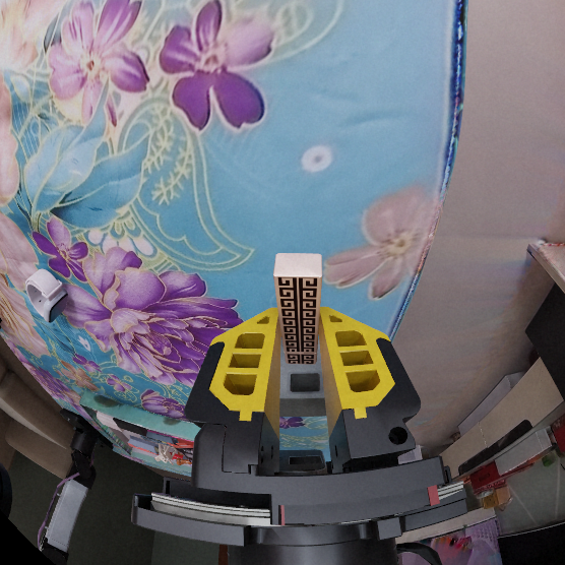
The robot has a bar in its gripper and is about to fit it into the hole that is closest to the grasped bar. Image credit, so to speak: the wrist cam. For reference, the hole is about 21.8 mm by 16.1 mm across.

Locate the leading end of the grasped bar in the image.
(300, 355)
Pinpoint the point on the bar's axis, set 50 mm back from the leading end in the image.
(299, 309)
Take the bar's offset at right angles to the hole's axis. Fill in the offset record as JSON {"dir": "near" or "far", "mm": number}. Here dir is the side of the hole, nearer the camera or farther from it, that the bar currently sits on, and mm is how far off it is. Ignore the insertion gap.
{"dir": "near", "mm": 7.3}
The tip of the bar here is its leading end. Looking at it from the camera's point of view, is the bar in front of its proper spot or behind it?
front
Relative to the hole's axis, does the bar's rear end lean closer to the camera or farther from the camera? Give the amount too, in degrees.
closer, 9.8 deg
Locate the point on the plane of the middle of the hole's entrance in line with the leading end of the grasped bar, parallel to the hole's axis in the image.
(303, 391)
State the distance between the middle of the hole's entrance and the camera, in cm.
21.9 cm
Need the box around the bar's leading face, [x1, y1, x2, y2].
[285, 346, 315, 365]
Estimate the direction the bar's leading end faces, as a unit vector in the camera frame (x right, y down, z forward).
[-0.04, 0.74, 0.67]
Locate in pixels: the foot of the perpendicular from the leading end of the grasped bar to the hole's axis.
(303, 346)
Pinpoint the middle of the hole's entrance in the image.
(305, 382)
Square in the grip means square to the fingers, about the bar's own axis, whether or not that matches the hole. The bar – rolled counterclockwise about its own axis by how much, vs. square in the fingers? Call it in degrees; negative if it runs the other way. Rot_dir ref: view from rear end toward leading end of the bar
-3.0
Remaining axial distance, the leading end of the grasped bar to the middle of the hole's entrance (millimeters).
45.5 mm
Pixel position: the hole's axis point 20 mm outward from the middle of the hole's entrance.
(304, 368)
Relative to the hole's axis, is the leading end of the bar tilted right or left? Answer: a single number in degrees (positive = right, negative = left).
-0.4
